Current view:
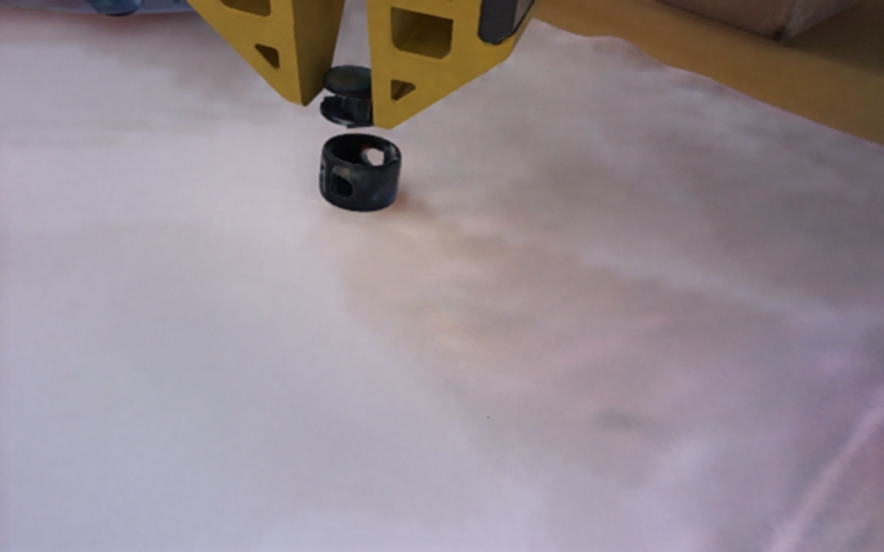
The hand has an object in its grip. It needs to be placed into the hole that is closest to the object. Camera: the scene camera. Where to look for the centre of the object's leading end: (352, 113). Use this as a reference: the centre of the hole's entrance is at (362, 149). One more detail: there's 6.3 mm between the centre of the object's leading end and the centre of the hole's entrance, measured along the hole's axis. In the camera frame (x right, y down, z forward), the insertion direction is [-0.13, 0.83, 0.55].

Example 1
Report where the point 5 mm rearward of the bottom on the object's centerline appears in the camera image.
(354, 90)

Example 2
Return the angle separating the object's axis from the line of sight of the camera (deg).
64

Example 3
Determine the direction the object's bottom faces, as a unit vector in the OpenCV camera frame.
[-0.13, 0.81, 0.57]

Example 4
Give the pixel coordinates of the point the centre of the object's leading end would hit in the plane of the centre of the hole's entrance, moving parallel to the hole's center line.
(349, 141)

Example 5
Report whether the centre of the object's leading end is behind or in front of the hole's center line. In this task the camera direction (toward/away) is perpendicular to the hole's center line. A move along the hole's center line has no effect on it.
Behind

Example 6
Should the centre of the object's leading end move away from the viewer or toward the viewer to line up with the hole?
Toward

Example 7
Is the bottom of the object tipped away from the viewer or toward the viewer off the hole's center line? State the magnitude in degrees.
1° away

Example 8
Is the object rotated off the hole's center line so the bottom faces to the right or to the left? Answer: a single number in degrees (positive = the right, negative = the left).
0
